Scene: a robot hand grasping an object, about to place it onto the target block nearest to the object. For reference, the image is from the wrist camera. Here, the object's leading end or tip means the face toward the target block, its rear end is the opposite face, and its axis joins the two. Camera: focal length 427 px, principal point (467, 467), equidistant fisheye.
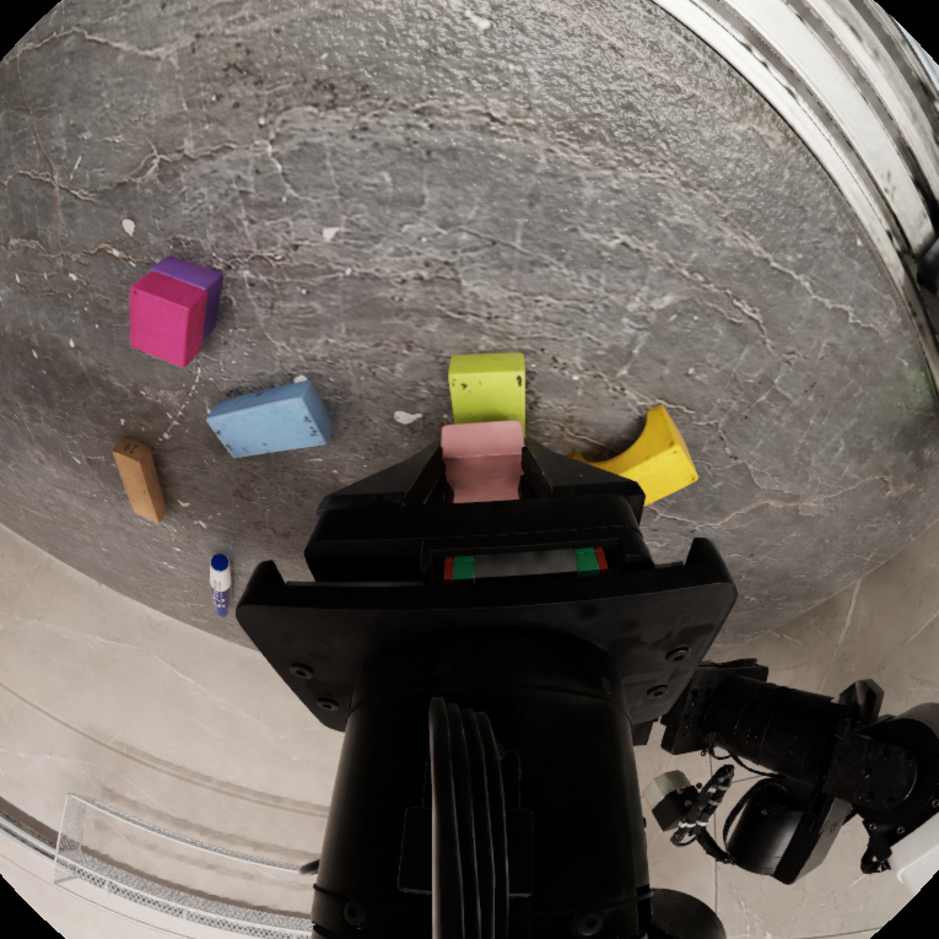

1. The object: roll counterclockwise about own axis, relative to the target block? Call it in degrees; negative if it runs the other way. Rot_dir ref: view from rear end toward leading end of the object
0
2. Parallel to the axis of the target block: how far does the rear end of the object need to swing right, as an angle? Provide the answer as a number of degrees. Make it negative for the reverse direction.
-4
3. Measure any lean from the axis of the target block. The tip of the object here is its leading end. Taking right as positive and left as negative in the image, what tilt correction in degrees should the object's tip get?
4°
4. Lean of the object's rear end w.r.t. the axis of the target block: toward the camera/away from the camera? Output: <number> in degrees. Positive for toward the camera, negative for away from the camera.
-12
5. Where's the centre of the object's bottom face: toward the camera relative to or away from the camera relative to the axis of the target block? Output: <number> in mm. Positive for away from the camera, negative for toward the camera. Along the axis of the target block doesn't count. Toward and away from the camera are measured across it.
8.8
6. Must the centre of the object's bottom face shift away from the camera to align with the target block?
no
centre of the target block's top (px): (490, 432)
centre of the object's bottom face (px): (485, 464)
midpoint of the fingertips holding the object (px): (484, 455)
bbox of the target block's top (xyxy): [446, 371, 525, 480]
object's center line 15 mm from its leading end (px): (487, 495)
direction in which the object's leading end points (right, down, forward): [-0.02, -0.86, 0.52]
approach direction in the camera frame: [0.06, -0.72, 0.69]
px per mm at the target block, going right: 2.3
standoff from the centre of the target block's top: 10.6 mm
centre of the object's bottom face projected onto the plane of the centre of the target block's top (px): (486, 446)
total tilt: 13°
